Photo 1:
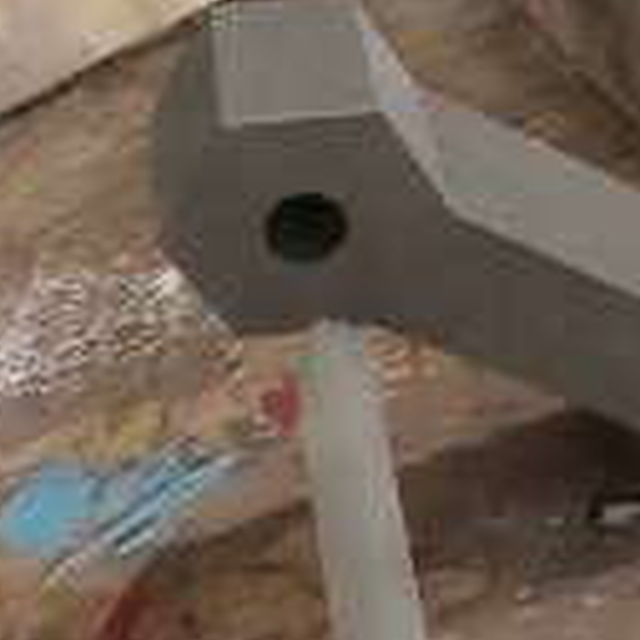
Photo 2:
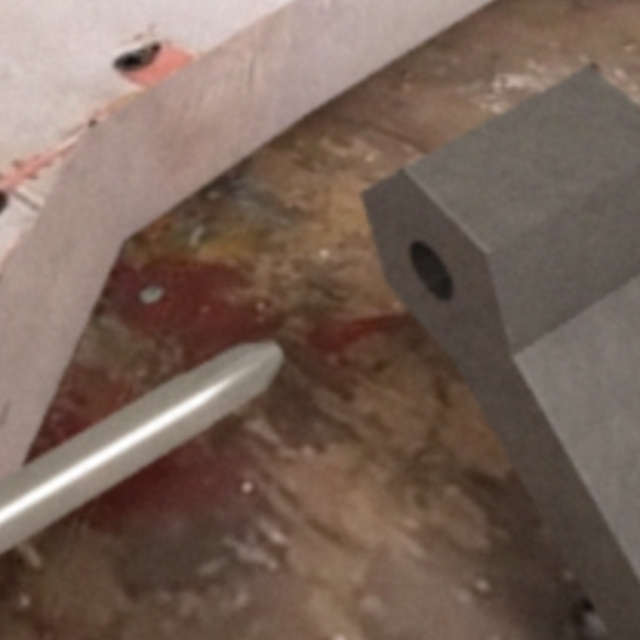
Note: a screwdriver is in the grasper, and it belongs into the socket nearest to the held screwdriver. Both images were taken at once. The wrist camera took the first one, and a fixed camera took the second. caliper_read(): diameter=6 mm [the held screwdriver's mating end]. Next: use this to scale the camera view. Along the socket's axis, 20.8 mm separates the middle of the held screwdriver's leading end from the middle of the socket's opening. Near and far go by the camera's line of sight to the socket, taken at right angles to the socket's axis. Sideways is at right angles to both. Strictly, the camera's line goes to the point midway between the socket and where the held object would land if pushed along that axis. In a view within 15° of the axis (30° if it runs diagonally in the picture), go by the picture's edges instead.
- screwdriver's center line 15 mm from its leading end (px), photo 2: (156, 423)
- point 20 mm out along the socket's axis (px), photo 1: (325, 349)
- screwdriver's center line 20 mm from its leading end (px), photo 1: (352, 482)
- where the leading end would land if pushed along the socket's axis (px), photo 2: (433, 258)
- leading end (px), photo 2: (279, 349)
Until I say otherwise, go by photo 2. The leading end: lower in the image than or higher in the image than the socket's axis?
higher
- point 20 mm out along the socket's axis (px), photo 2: (285, 357)
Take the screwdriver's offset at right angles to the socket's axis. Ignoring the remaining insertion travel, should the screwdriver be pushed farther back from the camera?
Yes.
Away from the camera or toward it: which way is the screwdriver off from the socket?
toward
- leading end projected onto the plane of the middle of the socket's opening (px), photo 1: (305, 204)
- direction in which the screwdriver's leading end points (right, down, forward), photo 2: [0.85, -0.42, 0.31]
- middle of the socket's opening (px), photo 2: (431, 270)
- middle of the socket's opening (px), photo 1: (305, 228)
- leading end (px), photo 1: (326, 328)
